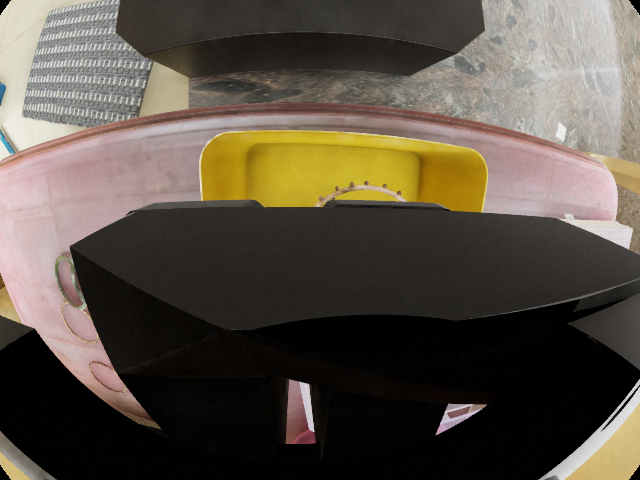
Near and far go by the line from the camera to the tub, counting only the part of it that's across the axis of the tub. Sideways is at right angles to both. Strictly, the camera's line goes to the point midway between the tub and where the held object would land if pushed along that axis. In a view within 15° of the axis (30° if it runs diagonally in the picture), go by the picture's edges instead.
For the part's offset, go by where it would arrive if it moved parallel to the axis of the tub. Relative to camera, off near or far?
Far
